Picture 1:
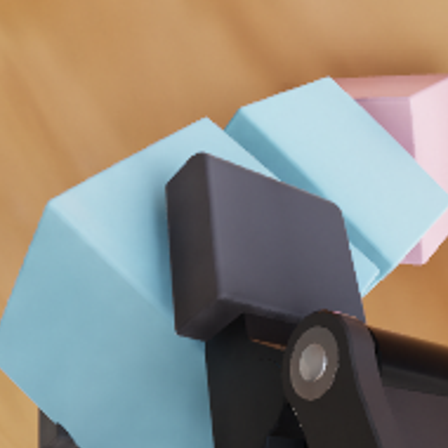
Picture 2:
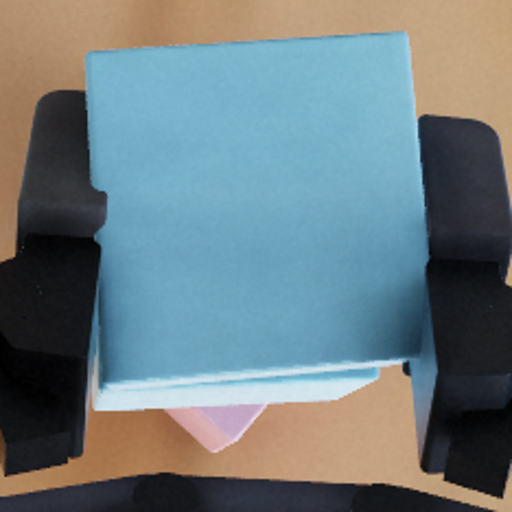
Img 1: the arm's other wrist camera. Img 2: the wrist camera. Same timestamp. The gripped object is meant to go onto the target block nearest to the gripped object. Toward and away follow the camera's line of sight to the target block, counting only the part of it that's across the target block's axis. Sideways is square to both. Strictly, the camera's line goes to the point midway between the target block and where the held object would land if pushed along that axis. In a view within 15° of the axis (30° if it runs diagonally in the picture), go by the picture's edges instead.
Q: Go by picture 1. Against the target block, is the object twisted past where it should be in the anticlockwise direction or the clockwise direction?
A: anticlockwise
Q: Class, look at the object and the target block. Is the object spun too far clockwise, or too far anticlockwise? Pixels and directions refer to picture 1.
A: anticlockwise
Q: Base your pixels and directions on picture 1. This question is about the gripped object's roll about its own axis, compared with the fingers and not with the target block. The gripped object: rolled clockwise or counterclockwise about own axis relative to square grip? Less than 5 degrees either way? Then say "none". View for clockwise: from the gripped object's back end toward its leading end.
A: Counterclockwise
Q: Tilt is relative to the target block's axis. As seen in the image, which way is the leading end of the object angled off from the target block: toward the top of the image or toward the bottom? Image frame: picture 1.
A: top
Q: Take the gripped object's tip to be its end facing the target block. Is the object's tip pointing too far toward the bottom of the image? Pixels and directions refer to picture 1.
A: No
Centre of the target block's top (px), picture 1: (256, 252)
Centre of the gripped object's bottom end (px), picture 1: (238, 261)
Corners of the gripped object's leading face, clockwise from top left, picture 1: (206, 113), (382, 268), (266, 387), (123, 256)
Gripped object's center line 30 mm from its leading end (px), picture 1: (103, 379)
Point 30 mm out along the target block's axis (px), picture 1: (124, 345)
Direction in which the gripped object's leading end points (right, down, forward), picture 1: [0.50, -0.45, 0.74]
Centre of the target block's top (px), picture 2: (236, 243)
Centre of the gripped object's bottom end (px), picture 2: (242, 233)
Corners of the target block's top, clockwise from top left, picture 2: (93, 109), (366, 104), (382, 380), (97, 393)
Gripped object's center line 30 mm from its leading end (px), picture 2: (260, 202)
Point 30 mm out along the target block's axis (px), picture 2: (268, 193)
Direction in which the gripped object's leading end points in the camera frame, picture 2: [-0.13, 0.23, 0.96]
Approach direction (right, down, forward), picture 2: [-0.17, 0.29, 0.94]
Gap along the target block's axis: 4.6 mm
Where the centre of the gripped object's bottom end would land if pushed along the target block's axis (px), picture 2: (237, 240)
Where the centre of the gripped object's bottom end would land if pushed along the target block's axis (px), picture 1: (255, 250)
